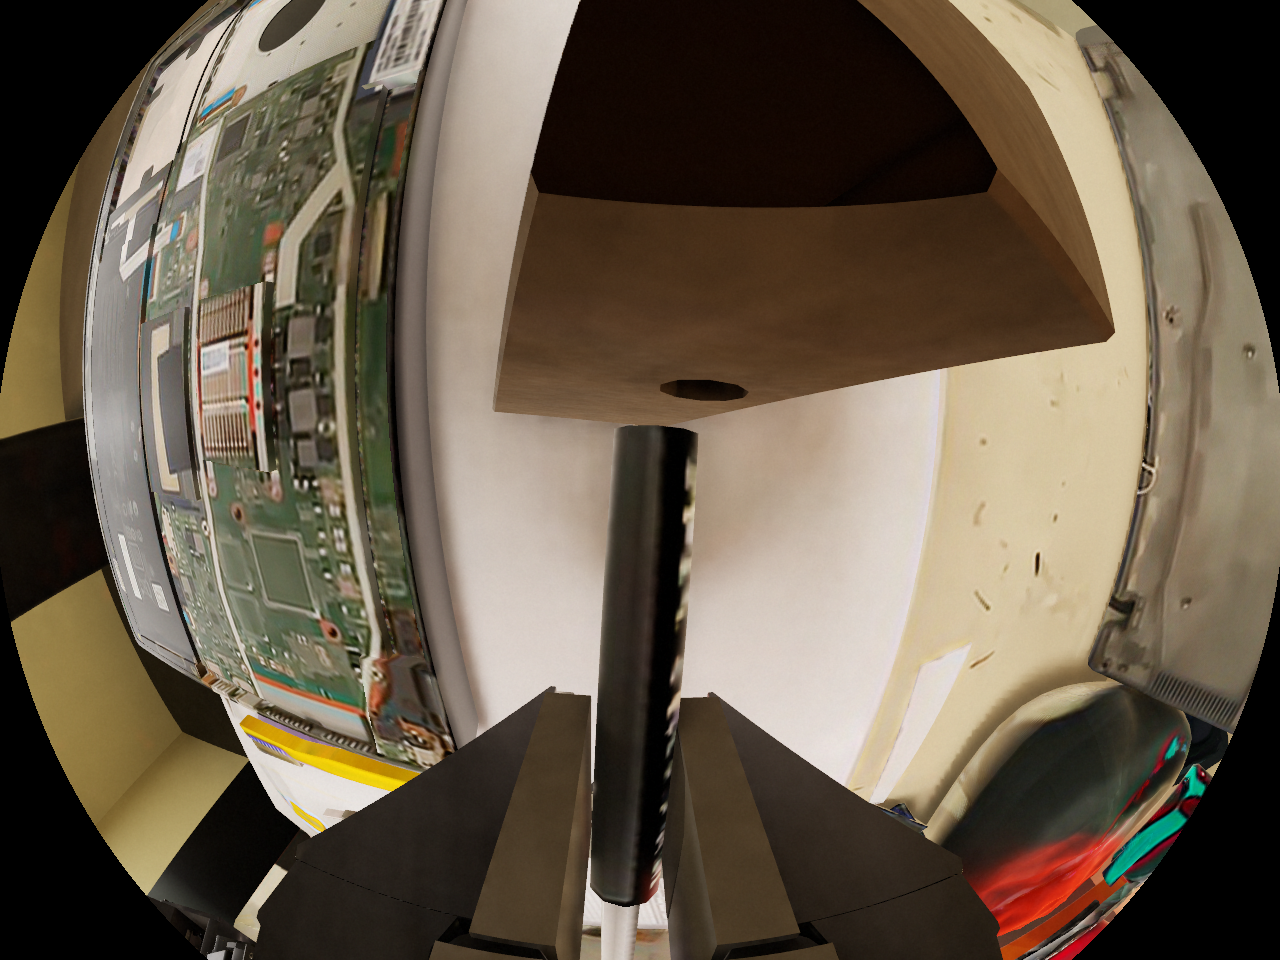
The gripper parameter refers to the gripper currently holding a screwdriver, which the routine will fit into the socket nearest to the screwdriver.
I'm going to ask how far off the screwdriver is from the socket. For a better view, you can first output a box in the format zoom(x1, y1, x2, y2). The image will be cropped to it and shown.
zoom(440, 280, 940, 780)
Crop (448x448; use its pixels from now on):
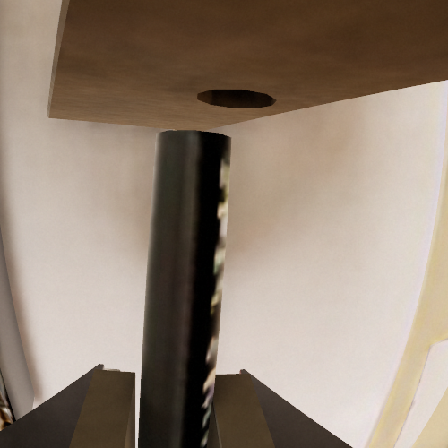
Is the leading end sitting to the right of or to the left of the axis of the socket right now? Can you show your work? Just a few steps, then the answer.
Leading end at [195, 134], socket at [237, 99]
Gap along the axis ≈ 4.9 mm
Pushed straight in, it lands at [197, 96]
Its miss has a component of 40.0 px to the left
Scale that way ≈ 7.92 px/mm
Offset = 40.0 / 7.92 = 5.1 mm
Answer: left
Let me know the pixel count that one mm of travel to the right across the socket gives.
7.9
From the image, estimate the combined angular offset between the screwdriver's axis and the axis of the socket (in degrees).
1
